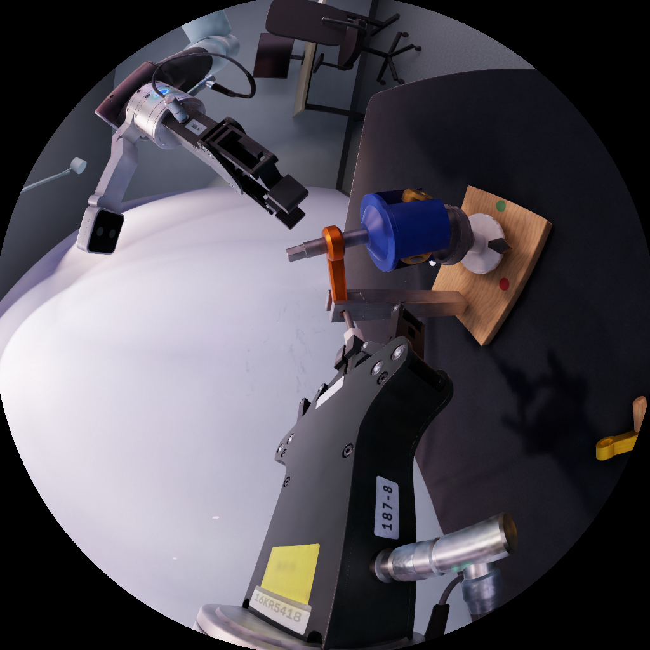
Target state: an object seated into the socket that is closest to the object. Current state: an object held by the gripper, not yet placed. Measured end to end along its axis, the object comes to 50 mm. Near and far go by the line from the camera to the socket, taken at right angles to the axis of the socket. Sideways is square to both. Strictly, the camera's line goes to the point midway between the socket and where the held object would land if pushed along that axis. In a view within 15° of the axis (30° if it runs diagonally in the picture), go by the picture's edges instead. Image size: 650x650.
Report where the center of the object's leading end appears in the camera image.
[346, 312]
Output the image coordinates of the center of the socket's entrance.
[343, 313]
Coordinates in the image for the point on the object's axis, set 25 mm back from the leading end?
[352, 332]
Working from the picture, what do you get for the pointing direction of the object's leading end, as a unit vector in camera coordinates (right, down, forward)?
[-0.09, -0.60, 0.79]
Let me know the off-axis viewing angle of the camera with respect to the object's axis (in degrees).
36°
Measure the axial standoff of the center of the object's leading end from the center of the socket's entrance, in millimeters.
4.2 mm
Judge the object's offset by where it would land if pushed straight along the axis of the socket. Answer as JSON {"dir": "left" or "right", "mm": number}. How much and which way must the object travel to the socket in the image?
{"dir": "left", "mm": 2.5}
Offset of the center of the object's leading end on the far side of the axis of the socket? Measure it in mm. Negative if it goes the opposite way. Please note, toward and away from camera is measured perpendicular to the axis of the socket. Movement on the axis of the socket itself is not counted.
-2.9
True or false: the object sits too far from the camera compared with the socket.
False
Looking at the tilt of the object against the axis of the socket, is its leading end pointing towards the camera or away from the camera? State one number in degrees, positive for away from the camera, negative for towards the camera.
+8
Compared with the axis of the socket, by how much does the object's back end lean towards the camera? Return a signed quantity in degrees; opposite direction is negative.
+8
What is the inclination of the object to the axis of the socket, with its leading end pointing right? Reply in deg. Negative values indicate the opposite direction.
+6
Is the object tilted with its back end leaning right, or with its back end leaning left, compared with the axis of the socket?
Left
